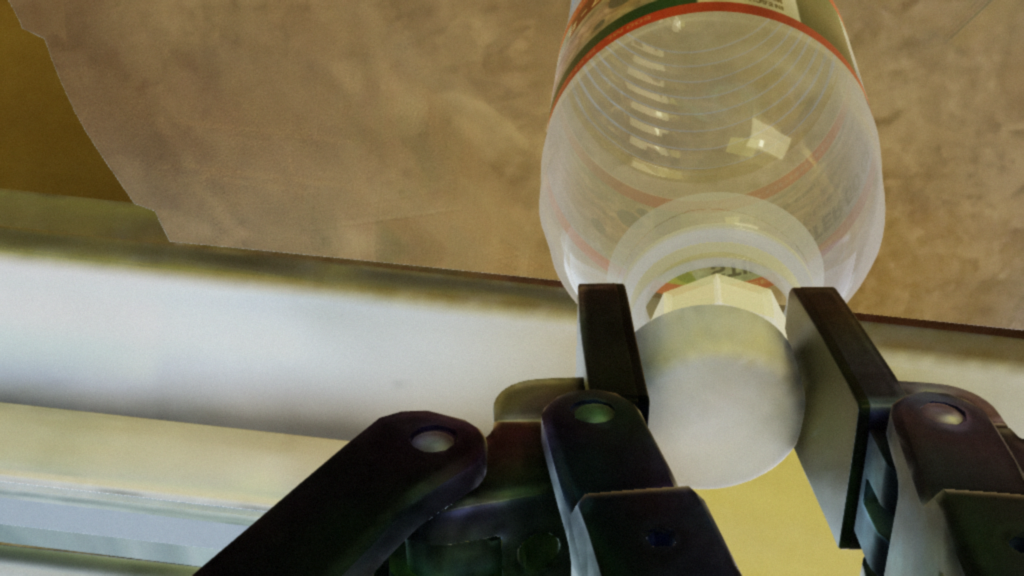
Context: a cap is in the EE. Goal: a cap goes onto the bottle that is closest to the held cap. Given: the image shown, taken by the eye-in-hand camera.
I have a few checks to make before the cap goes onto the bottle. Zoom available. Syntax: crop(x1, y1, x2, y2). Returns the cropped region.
crop(530, 230, 820, 520)
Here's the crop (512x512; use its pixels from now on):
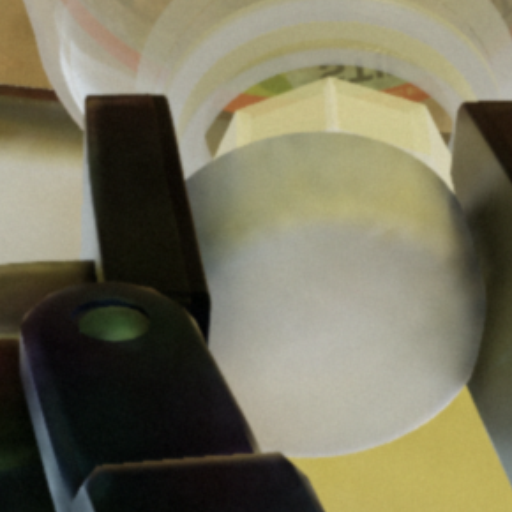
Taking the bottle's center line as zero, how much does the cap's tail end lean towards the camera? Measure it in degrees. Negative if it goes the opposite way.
+2
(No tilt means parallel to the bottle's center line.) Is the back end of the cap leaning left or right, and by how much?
Right, 6°
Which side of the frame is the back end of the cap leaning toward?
Right
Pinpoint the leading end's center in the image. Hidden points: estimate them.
x=304, y=262
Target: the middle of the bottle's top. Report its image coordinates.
x=334, y=231
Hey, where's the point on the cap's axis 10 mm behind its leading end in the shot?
x=320, y=338
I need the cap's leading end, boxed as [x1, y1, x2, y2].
[140, 128, 469, 385]
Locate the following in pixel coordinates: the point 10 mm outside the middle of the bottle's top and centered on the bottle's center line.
x=339, y=309
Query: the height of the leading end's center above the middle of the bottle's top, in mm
3.7
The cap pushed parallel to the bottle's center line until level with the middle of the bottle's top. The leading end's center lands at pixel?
x=303, y=235
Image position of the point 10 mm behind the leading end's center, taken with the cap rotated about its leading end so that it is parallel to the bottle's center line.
x=308, y=343
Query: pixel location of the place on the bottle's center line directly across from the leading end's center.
x=336, y=259
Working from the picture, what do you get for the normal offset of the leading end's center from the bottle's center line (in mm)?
2.7
